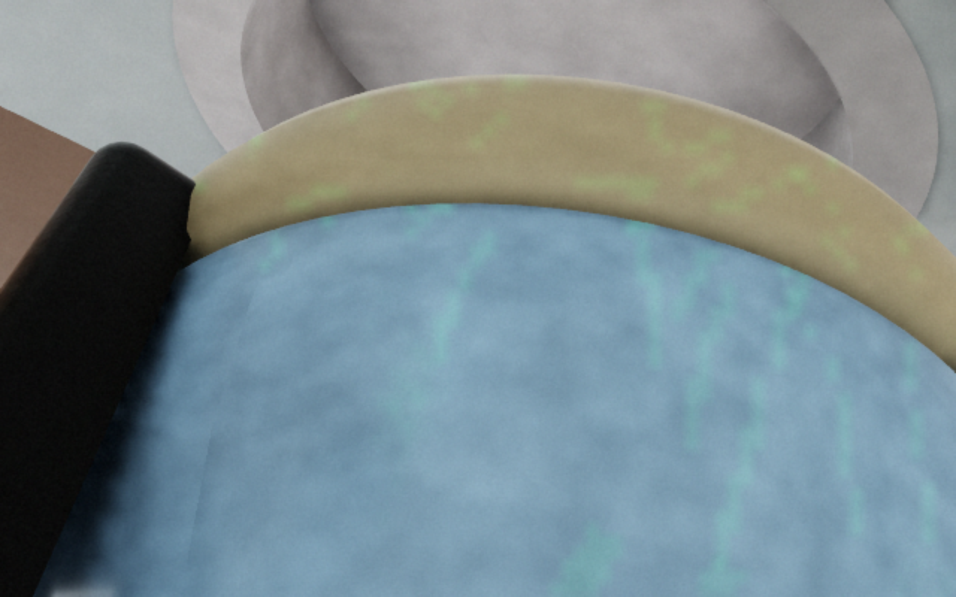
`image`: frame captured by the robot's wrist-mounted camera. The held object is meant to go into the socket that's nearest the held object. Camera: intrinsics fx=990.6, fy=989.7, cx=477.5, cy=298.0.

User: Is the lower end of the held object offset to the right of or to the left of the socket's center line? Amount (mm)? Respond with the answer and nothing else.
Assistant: 7.1 mm right

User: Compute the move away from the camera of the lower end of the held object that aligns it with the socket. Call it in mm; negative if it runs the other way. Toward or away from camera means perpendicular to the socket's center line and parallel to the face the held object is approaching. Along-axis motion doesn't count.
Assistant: +17.9

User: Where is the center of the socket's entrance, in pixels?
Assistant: (531, 154)

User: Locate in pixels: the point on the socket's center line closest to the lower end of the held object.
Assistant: (445, 460)

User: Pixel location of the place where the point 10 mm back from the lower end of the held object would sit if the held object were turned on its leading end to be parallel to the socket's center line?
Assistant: (514, 538)

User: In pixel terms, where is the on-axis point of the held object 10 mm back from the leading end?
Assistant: (529, 525)

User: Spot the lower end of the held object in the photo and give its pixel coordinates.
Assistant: (544, 413)

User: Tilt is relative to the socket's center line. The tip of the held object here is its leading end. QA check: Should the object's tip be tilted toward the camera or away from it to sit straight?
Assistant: The tip should be tilted 16° toward the camera.

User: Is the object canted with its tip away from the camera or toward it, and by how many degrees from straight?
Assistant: Tip away from the camera, 16°

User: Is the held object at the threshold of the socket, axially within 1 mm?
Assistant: no

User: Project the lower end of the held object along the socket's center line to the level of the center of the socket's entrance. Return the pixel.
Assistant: (627, 62)

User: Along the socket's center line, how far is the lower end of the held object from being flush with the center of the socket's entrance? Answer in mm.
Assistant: 36.3 mm

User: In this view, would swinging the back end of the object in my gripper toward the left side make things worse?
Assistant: No

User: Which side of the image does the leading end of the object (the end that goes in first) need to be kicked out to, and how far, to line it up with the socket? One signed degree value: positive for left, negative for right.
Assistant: -4°

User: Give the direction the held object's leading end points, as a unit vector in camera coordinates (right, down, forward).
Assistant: [0.15, -0.71, 0.69]
